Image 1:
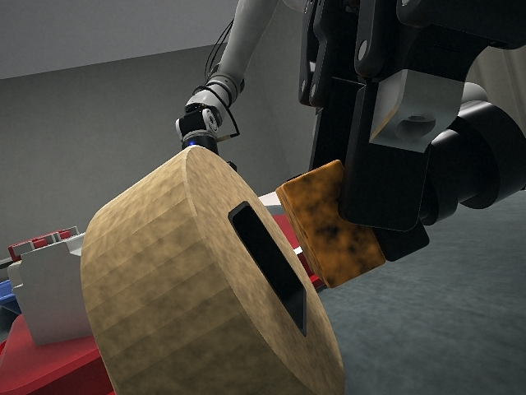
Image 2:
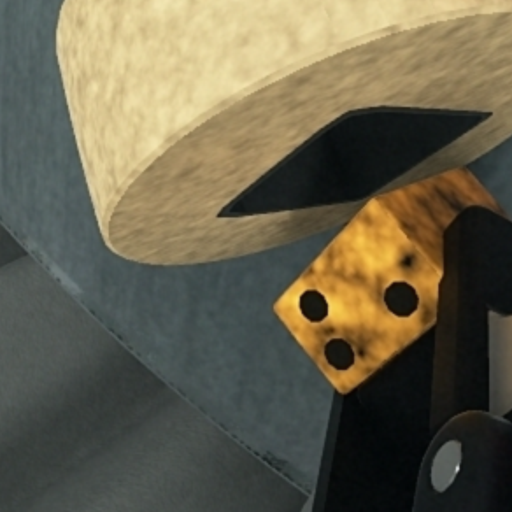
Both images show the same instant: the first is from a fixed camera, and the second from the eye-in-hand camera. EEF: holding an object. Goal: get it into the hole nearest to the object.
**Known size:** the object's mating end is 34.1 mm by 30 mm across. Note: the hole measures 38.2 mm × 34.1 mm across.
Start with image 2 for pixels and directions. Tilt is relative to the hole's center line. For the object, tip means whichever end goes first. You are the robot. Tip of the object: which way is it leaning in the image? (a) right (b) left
b

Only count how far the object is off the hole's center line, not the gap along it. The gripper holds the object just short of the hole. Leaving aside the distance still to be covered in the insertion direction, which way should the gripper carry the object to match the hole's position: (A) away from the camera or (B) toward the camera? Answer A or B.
A

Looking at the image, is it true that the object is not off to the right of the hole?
Yes

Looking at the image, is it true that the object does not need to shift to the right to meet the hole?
No

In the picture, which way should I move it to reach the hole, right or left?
right
